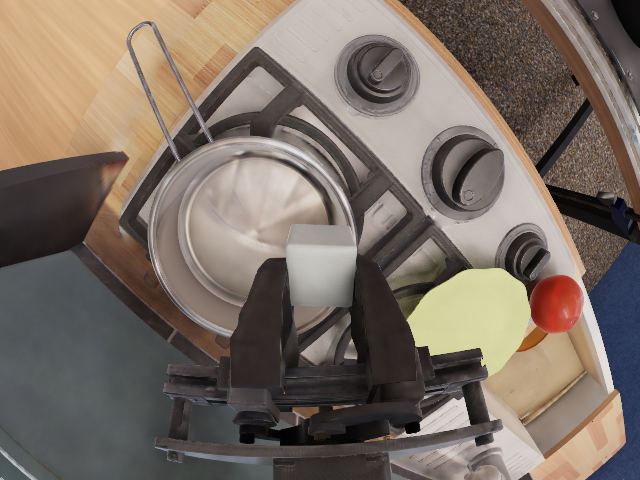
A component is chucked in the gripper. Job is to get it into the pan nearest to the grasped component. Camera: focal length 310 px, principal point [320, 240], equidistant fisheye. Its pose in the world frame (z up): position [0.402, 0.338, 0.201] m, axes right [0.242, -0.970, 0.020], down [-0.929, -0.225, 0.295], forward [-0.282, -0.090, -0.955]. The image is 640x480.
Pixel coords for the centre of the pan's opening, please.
[246, 250]

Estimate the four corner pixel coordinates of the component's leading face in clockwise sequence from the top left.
[291, 223], [350, 225], [346, 278], [290, 277]

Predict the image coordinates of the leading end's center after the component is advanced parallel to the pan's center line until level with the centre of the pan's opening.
[319, 247]

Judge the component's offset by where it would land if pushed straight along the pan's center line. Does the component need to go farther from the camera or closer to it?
Farther from the camera, by 10.6 mm.

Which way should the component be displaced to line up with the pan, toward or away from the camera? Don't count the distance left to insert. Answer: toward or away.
away

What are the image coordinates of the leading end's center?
[319, 251]

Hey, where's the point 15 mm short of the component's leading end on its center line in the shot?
[320, 266]

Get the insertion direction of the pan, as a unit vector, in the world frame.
[0.00, 0.00, -1.00]

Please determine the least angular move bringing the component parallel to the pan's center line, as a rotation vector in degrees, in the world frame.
[-1, 1, 0]

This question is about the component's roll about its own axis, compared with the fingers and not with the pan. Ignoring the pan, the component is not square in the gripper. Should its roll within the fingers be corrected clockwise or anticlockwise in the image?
Anticlockwise

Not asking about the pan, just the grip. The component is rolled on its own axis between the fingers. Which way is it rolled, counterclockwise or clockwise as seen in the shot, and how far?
Clockwise, 5°
